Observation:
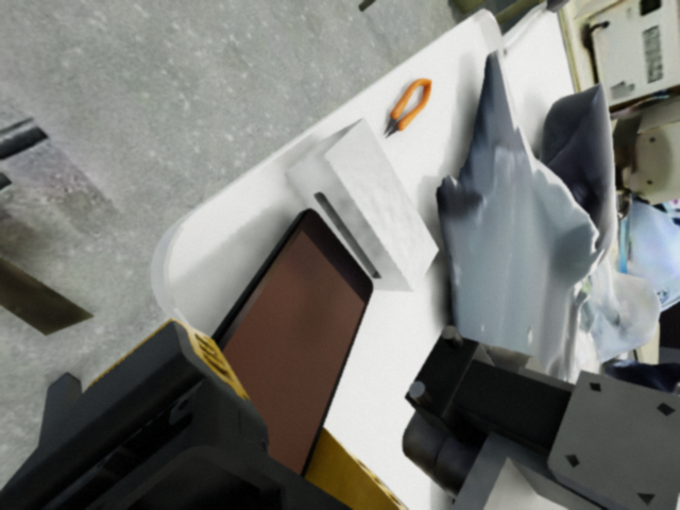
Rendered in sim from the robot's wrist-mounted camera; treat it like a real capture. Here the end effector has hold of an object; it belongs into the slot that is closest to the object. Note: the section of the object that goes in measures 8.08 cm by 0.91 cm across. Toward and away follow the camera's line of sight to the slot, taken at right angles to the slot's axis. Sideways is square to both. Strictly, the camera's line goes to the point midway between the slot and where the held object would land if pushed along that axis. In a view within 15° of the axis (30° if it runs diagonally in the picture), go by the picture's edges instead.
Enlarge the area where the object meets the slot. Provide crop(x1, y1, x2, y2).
crop(110, 110, 480, 480)
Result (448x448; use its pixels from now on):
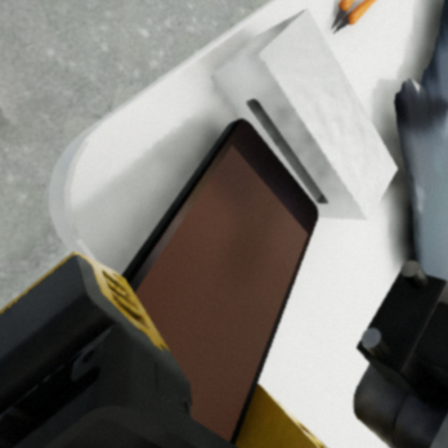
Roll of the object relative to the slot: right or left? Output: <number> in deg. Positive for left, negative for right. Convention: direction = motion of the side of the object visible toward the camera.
0
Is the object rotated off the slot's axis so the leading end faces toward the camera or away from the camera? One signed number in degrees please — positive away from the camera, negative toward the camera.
10
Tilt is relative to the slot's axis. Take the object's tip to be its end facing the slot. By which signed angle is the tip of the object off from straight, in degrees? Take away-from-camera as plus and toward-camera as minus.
+10°
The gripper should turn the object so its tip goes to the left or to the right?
So the tip goes to the right.
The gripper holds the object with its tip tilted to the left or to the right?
The tip is tilted to the left.
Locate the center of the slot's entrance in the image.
[289, 155]
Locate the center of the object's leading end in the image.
[280, 167]
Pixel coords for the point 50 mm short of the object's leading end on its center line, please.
[246, 234]
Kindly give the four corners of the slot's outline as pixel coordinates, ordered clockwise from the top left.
[244, 101], [255, 97], [329, 203], [317, 203]
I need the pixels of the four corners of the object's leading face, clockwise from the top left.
[236, 121], [247, 116], [319, 207], [308, 209]
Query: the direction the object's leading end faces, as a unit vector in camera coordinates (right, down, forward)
[0.35, -0.69, 0.64]
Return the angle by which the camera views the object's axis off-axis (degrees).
49°
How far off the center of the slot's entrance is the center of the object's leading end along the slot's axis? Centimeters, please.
1.03 cm
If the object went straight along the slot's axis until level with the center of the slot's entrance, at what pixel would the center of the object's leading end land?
[289, 155]
